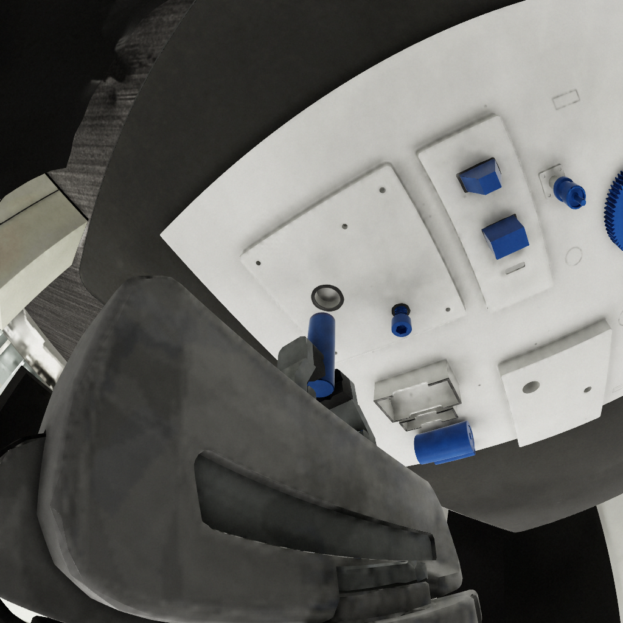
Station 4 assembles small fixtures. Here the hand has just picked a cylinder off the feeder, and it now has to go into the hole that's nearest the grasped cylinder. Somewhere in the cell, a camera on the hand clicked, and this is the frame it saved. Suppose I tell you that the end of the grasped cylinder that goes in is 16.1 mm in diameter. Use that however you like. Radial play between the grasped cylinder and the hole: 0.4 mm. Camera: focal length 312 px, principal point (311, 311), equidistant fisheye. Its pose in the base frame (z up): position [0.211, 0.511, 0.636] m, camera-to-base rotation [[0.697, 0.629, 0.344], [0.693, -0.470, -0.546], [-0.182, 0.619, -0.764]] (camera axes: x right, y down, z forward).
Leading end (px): (322, 321)
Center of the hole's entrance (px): (327, 298)
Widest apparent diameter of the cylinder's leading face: 26 px
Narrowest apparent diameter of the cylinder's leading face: 20 px
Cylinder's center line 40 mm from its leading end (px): (319, 373)
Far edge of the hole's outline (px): (324, 308)
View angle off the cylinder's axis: 42°
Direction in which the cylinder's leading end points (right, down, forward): [0.06, -0.64, 0.77]
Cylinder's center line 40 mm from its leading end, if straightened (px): (310, 371)
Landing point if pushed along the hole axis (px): (327, 300)
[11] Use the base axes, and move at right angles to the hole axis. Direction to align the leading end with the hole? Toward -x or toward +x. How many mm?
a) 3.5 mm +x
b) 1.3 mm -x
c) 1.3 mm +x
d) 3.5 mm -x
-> b
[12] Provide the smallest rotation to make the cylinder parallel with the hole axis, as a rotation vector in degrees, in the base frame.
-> [5, -6, 0]
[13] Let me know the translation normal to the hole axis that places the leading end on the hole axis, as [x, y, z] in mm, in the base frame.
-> [-1.3, 1.3, 0.0]
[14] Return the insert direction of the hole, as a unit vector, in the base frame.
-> [0.00, 0.00, -1.00]
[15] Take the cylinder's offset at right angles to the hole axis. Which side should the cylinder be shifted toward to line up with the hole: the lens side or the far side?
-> the lens side
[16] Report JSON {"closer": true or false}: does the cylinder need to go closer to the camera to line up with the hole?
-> {"closer": true}
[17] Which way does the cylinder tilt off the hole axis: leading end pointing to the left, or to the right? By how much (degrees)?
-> Left, 7°
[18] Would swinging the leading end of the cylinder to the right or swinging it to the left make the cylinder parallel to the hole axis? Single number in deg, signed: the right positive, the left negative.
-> 7
